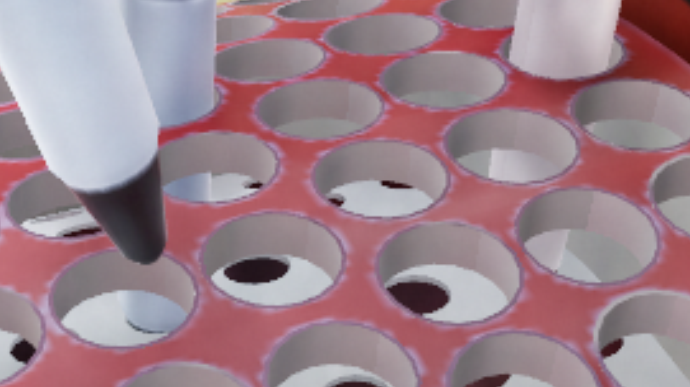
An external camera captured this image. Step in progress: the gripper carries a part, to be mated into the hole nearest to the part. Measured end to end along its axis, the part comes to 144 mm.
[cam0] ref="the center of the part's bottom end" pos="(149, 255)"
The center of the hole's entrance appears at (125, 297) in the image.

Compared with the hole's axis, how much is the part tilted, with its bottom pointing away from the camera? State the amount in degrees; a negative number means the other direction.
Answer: 1
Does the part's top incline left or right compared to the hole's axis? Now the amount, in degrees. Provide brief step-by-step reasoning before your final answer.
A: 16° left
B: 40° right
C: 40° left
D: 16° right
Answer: Bottom at (149, 255)
20 mm back along its center line: (77, 80)
If it were straight, that would be at (142, 69)
The difference has a component of 65.4 px left
At about 12.18 px/mm, that's 65.4 / 12.18 = 5.4 mm
Its top leans asin(5.4 / 20) = 16° that way, so its bottom points right
So: A
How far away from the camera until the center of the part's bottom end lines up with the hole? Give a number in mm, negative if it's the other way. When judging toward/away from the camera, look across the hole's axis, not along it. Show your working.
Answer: Bottom at (149, 255), hole at (125, 297)
Gap along the axis ≈ 3.1 mm
Pushed straight in, it lands at (150, 281)
Its miss has a component of 14.4 px away from the camera
Scale that way ≈ 7.17 px/mm
Offset = 14.4 / 7.17 = 2.0 mm
So: -2.0
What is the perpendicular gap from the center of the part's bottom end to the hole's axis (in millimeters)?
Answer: 3.1
